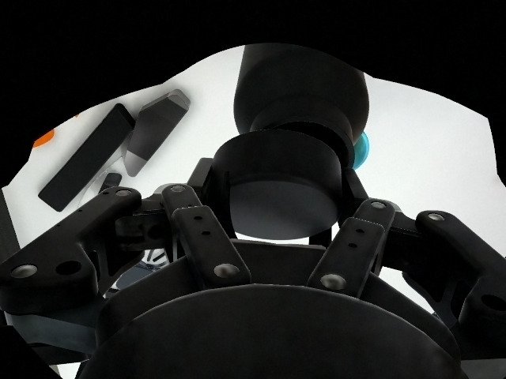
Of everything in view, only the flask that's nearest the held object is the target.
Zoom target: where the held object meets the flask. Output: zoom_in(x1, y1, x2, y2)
zoom_in(90, 40, 400, 350)
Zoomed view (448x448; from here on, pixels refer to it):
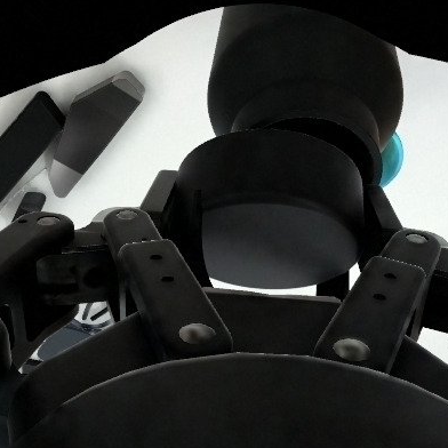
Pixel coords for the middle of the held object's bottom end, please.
(268, 187)
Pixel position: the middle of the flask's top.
(303, 174)
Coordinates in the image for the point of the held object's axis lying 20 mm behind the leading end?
(265, 240)
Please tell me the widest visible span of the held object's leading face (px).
185
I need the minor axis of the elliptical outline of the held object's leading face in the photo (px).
105
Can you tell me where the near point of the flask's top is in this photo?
(307, 109)
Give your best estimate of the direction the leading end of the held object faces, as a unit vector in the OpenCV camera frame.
[0.07, -0.85, 0.52]
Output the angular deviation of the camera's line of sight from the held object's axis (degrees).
56
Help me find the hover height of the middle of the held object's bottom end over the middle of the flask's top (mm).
8
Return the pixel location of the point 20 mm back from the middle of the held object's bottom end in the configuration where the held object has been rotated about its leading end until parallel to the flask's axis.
(265, 231)
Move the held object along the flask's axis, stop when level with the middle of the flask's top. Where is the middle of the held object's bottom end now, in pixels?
(269, 171)
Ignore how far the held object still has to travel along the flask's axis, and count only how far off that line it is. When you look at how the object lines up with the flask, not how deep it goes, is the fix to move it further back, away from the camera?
Yes
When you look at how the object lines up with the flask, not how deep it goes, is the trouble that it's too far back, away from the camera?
No
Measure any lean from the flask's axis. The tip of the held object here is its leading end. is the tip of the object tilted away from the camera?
no
